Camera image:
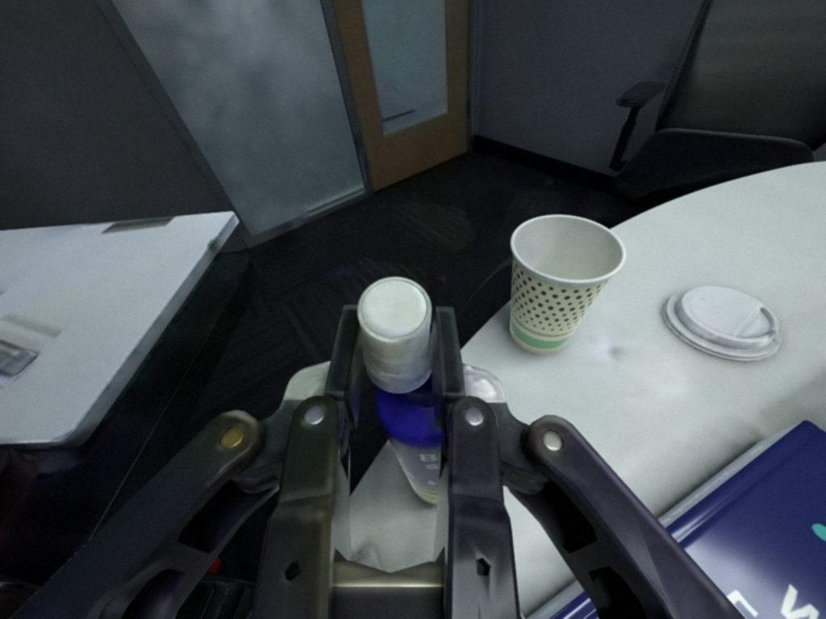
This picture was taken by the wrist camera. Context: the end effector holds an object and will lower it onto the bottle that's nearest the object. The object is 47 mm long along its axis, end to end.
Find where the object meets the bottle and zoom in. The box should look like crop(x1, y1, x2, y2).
crop(310, 240, 530, 460)
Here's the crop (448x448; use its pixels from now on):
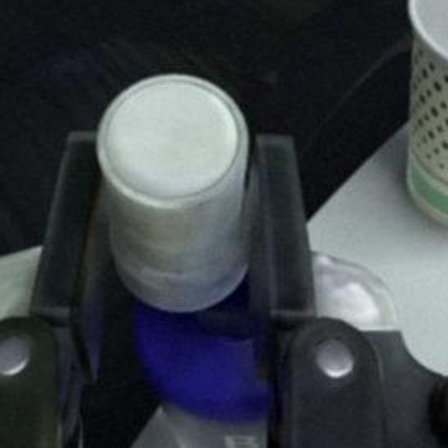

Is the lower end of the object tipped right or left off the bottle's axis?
left

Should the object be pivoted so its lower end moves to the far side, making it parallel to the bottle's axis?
no

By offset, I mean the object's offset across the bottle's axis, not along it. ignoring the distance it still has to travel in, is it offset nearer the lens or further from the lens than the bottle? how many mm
further from the lens, 1.7 mm

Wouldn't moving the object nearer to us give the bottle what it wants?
Yes

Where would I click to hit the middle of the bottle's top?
[226, 265]

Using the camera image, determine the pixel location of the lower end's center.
[182, 242]

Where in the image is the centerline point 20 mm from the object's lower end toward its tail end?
[179, 206]

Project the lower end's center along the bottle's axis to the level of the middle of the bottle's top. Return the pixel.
[188, 267]

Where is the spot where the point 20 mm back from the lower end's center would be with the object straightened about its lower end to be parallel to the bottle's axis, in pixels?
[166, 182]
